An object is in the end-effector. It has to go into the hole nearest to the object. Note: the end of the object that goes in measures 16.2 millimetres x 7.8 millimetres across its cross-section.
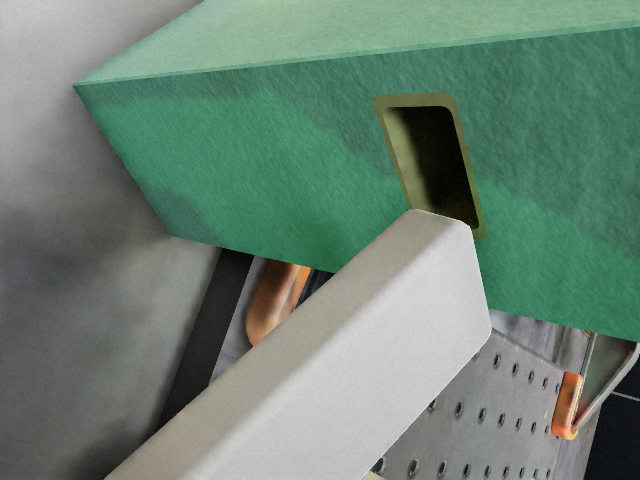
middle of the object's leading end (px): (458, 264)
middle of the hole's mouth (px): (431, 170)
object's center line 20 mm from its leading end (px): (329, 390)
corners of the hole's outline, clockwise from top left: (379, 107), (449, 105), (480, 230), (417, 222)
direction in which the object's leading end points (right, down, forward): [0.72, -0.59, 0.37]
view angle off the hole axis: 46°
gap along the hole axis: 9 mm
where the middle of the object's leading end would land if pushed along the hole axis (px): (493, 211)
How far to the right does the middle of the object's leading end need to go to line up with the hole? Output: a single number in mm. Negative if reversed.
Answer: -9
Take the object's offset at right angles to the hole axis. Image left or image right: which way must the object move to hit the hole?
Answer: Image left
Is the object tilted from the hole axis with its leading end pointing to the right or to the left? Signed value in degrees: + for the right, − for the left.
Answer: 10
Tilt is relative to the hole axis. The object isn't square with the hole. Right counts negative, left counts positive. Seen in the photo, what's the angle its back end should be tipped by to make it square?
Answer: -10°
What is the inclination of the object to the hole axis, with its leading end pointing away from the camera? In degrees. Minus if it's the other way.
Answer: -7
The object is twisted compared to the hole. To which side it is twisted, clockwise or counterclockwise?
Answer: Counterclockwise
